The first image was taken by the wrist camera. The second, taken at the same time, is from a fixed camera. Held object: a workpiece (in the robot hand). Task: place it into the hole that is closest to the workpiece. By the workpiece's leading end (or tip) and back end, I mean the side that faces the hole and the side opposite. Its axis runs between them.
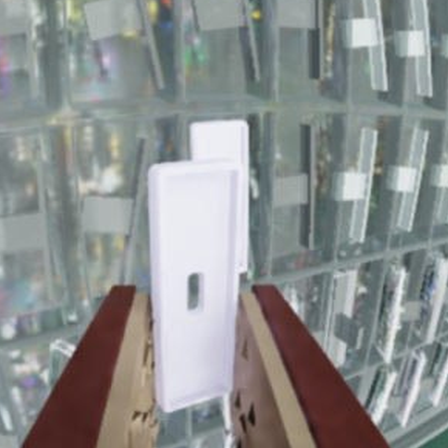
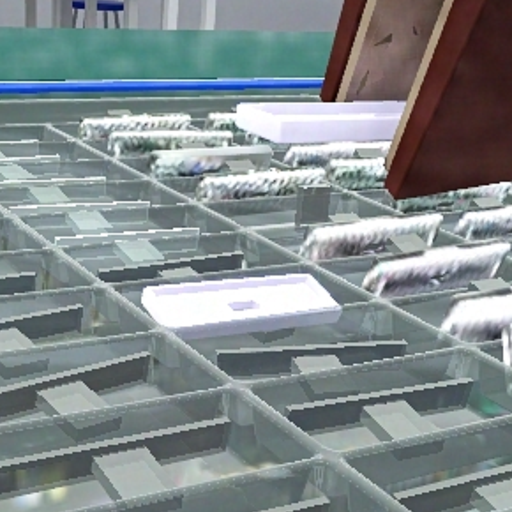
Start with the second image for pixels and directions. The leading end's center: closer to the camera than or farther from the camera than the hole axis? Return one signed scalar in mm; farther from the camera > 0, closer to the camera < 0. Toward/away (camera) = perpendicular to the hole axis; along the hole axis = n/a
-3.4

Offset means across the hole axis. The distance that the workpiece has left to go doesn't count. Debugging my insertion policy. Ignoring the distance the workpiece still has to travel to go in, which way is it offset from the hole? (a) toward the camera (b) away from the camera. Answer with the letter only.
a

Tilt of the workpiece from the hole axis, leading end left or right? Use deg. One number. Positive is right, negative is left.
0

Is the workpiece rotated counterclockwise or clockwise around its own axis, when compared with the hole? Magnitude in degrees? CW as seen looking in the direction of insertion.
1 deg clockwise
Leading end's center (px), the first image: (190, 289)
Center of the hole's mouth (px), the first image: (133, 220)
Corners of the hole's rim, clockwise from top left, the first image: (73, 124), (178, 114), (182, 299), (93, 321)
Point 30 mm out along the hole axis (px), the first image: (205, 272)
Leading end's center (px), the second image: (361, 132)
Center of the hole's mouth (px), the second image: (317, 338)
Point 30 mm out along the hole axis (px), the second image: (338, 150)
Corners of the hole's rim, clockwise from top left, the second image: (172, 330), (378, 302), (458, 345), (241, 381)
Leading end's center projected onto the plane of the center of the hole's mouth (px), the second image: (334, 347)
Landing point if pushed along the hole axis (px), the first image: (112, 225)

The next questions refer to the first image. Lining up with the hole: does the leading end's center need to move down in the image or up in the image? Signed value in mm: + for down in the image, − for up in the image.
-0.3

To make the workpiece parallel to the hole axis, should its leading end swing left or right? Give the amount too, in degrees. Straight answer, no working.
0 deg
